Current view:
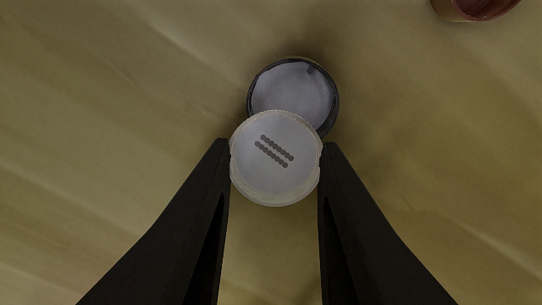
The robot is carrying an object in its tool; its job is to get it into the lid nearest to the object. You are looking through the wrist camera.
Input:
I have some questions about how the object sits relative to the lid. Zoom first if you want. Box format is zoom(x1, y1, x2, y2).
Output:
zoom(150, 40, 340, 230)
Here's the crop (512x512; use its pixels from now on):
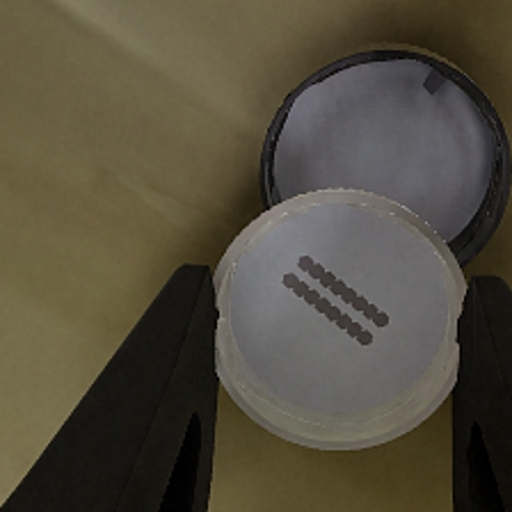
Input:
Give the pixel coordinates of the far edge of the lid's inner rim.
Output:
[384, 291]
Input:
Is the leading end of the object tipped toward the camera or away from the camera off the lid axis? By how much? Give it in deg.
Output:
14° away
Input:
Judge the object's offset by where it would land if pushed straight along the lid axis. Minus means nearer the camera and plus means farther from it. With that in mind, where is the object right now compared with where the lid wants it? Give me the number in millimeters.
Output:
+5 mm
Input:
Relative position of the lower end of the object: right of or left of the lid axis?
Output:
left
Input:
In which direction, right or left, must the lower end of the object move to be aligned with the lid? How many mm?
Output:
7 mm right
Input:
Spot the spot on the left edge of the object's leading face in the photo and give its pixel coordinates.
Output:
[221, 308]
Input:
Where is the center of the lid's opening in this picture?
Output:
[384, 182]
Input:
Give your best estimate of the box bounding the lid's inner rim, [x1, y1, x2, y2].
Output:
[265, 57, 504, 290]
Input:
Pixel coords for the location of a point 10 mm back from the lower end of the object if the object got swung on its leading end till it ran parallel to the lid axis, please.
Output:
[335, 344]
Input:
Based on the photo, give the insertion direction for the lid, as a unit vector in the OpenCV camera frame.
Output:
[0.04, -0.44, 0.90]
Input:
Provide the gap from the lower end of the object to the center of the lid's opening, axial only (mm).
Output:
37
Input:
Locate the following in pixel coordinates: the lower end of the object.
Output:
[338, 306]
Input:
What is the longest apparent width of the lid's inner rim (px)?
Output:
241
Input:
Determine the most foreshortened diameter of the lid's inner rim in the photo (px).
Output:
231
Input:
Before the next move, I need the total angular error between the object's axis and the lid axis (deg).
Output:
15
